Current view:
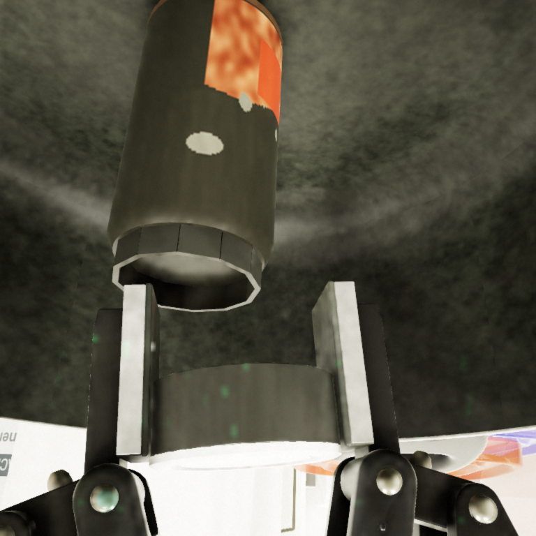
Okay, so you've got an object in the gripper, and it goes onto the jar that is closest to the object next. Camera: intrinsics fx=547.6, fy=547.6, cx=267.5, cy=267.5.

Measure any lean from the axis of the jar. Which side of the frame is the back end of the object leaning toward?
Right
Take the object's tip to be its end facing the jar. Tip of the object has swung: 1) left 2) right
1
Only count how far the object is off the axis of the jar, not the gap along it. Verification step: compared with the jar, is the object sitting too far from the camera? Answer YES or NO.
YES
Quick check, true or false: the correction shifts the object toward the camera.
True
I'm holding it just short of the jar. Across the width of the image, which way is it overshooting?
To the right.
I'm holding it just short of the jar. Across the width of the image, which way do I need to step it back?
To the left.
